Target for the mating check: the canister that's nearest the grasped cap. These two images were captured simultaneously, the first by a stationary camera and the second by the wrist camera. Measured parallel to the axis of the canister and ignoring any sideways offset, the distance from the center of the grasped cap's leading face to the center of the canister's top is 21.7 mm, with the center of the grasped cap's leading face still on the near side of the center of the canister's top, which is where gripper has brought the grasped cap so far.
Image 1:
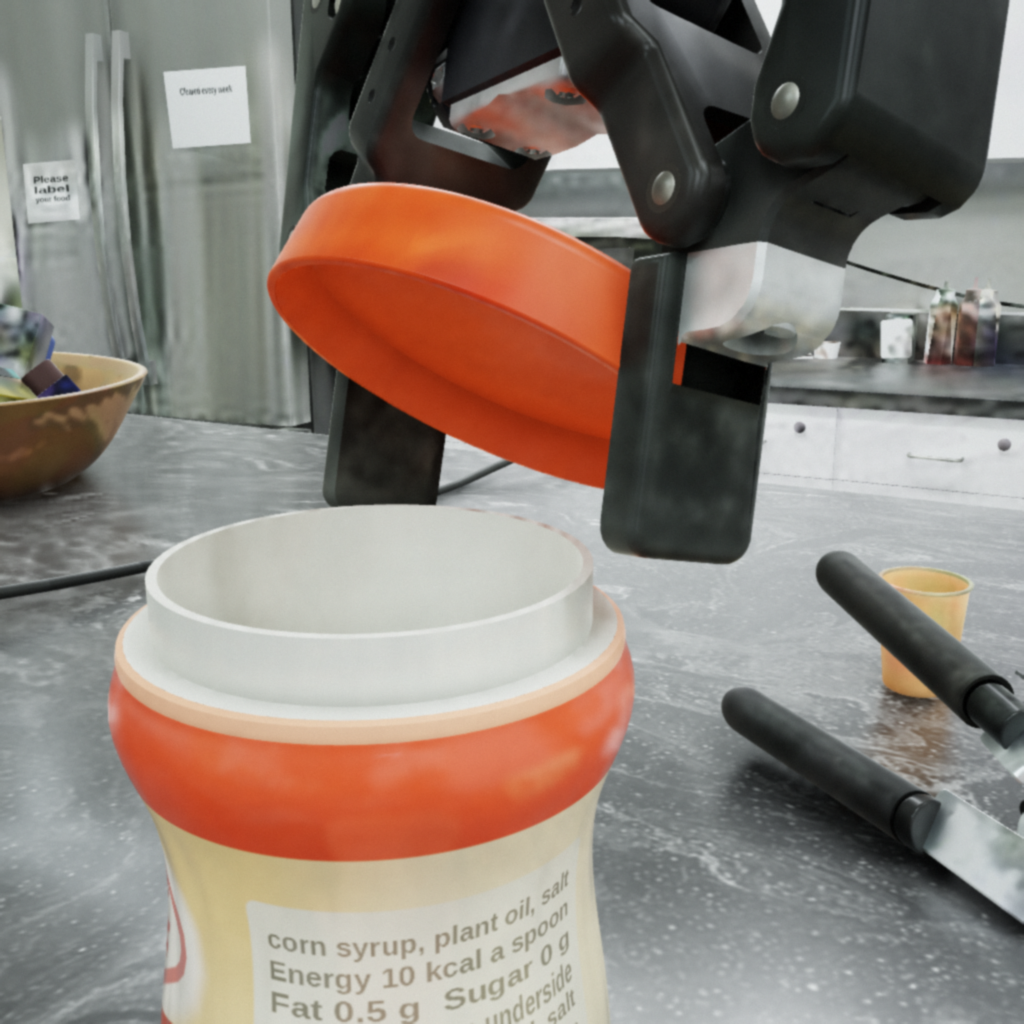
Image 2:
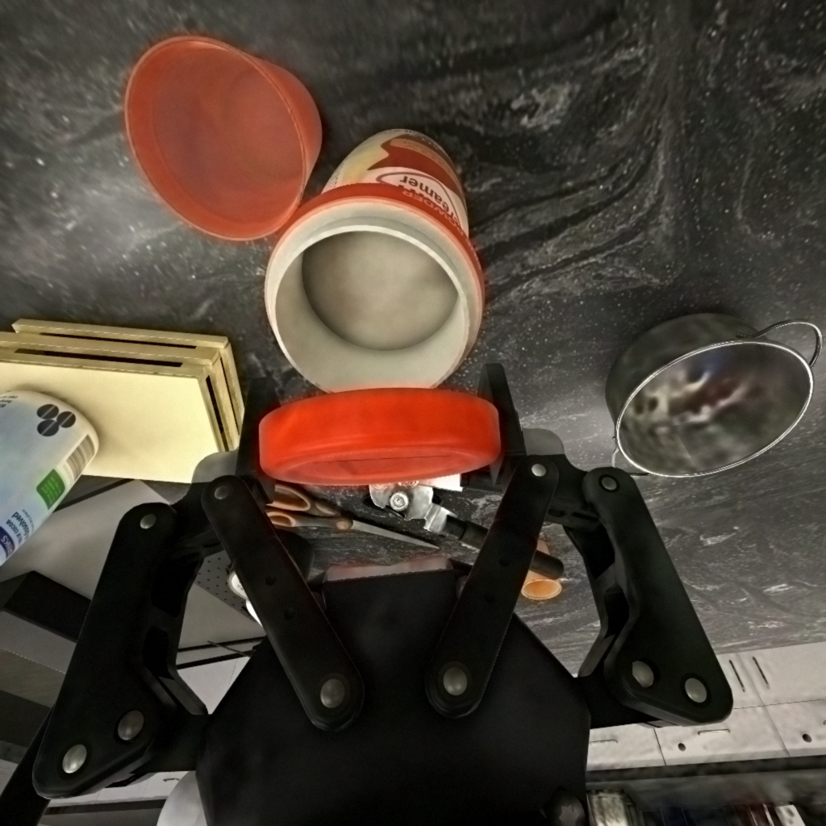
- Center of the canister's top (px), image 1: [374, 557]
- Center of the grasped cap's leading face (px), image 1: [485, 393]
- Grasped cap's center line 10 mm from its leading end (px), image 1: [510, 338]
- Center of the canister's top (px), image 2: [370, 328]
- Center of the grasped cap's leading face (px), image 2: [381, 426]
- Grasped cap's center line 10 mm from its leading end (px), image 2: [383, 457]
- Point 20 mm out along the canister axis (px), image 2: [362, 362]
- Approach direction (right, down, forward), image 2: [0.04, -0.64, 0.77]
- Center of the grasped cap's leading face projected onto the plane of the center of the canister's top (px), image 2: [387, 386]
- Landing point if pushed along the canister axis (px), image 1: [486, 526]
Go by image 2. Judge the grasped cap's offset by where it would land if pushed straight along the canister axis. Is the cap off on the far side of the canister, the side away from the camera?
Yes
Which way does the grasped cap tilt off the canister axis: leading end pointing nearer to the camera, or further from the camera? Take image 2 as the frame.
Nearer
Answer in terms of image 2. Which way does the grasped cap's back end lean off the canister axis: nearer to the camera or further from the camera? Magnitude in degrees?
Further, 33°
